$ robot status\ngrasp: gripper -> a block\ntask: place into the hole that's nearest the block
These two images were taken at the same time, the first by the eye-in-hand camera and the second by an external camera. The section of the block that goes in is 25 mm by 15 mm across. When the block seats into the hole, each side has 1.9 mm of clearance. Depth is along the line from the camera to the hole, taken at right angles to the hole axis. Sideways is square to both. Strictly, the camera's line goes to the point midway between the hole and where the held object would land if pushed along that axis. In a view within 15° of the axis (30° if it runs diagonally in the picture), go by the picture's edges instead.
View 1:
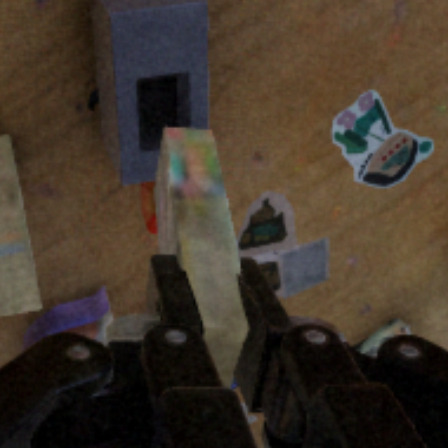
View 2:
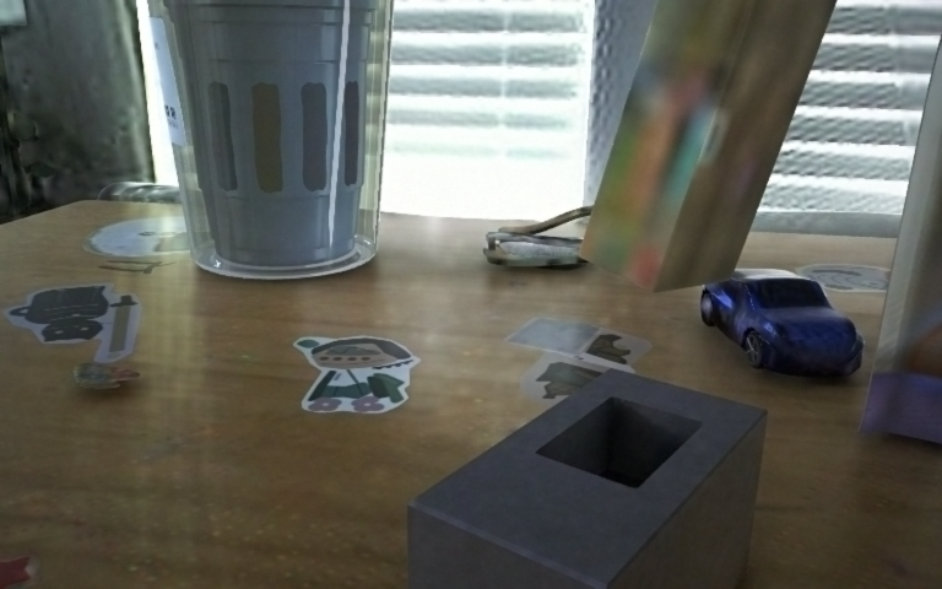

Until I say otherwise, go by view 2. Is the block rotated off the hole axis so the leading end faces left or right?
left
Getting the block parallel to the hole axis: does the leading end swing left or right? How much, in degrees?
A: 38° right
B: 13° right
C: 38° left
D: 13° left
B
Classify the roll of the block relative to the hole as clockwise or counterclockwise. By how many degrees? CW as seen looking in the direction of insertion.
8° clockwise
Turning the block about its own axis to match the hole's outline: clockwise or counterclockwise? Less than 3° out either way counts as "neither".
counterclockwise
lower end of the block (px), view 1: (182, 160)
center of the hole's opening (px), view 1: (164, 112)
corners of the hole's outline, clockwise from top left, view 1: (136, 79), (189, 71), (190, 144), (140, 152)
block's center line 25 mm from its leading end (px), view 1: (190, 214)
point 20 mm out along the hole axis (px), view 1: (181, 140)
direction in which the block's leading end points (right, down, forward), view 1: [0.03, -0.64, 0.77]
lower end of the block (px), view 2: (656, 269)
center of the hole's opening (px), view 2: (622, 437)
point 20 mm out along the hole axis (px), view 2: (631, 329)
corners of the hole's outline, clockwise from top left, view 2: (533, 452), (612, 396), (705, 422), (636, 489)
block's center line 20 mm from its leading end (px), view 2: (696, 149)
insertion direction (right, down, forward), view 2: [-0.01, 0.95, 0.30]
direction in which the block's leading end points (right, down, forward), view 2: [-0.24, 0.91, 0.33]
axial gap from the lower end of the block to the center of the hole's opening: 30.8 mm
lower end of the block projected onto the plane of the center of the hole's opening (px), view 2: (641, 441)
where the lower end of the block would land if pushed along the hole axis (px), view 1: (155, 116)
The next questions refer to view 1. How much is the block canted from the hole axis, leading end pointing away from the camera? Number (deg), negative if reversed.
0
